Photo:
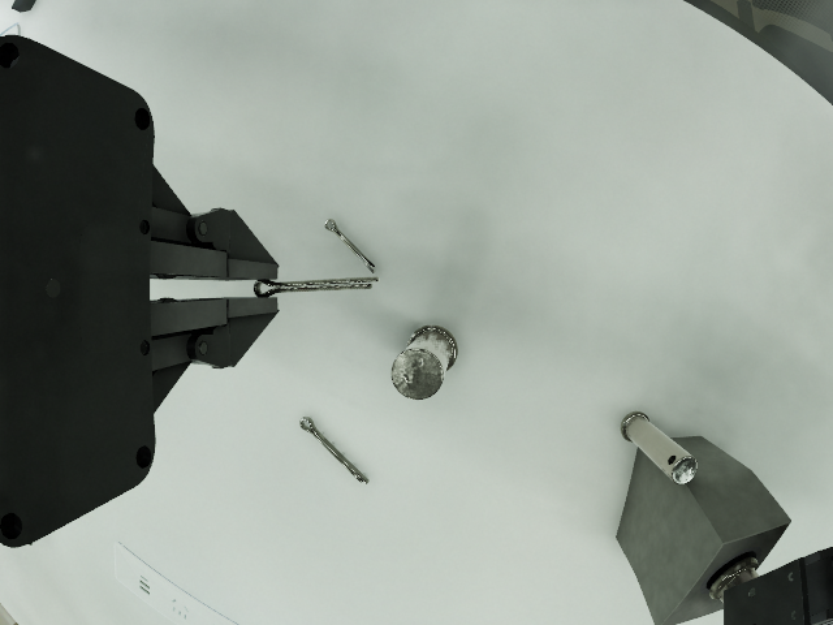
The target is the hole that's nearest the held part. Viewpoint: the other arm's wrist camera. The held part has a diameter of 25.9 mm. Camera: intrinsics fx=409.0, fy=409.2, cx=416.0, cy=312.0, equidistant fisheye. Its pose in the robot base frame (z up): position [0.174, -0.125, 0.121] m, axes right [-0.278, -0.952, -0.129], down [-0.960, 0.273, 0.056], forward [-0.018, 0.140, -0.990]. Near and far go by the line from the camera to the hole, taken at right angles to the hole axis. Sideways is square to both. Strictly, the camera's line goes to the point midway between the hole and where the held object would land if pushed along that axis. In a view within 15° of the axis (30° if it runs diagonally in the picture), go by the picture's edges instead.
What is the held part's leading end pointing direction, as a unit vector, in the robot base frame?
[0.31, 0.08, -0.95]
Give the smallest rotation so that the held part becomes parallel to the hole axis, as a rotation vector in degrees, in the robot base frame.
[-5, 1, -1]
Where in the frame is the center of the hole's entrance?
(731, 571)
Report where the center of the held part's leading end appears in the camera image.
(731, 575)
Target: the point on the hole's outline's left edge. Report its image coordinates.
(706, 588)
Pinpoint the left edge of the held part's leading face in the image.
(708, 593)
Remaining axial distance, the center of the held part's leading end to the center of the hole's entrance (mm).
1.6 mm
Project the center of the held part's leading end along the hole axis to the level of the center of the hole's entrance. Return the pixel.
(730, 572)
